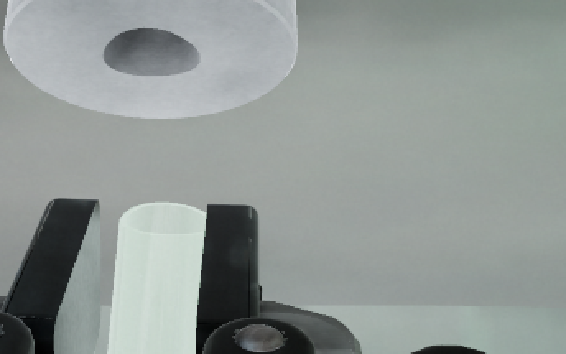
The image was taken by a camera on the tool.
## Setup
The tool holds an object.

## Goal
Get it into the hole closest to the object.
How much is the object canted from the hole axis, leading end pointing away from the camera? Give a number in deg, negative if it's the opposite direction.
-1
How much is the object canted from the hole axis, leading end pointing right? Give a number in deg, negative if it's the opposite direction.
+1
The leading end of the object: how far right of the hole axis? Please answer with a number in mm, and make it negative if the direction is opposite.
+4.0
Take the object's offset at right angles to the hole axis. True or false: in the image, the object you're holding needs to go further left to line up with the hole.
True
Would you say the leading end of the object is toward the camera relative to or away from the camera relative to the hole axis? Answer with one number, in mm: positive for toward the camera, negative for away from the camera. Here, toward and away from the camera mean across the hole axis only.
-5.3
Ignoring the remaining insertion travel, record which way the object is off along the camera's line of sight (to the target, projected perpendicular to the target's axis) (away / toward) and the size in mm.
Away, 5.3 mm
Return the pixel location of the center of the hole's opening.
(150, 54)
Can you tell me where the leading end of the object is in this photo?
(168, 220)
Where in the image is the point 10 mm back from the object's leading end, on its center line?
(164, 285)
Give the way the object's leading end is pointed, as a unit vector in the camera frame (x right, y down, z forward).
[0.04, -0.83, 0.55]
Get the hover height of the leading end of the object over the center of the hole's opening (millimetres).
26.1
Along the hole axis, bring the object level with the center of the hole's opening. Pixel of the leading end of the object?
(174, 70)
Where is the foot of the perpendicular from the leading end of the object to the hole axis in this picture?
(142, 206)
